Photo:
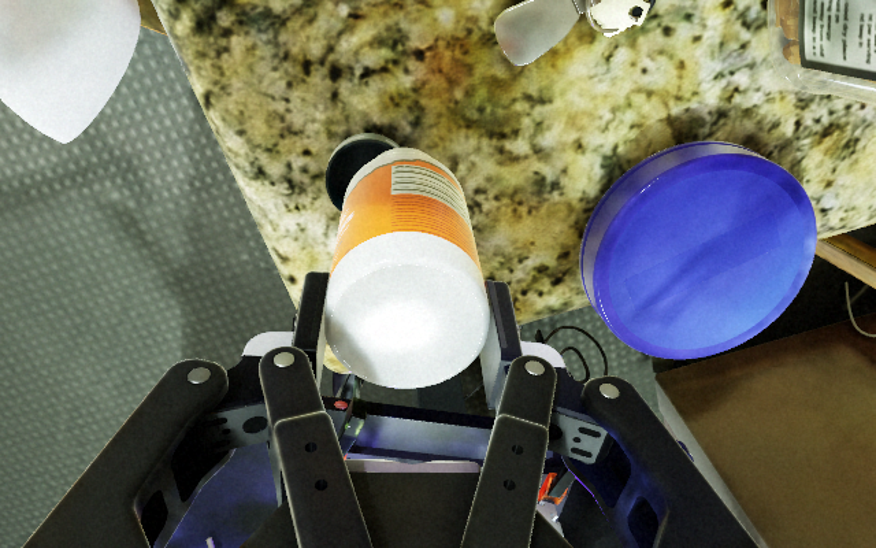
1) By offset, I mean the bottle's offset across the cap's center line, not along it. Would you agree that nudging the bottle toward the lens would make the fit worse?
Yes
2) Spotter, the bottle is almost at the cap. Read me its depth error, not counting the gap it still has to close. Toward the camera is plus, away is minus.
+1.1 mm
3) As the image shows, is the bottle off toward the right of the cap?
Yes
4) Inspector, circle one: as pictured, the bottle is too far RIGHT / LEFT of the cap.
Right
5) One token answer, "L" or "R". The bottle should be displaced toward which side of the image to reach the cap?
L
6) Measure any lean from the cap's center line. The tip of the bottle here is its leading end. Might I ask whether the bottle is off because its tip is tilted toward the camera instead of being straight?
Yes
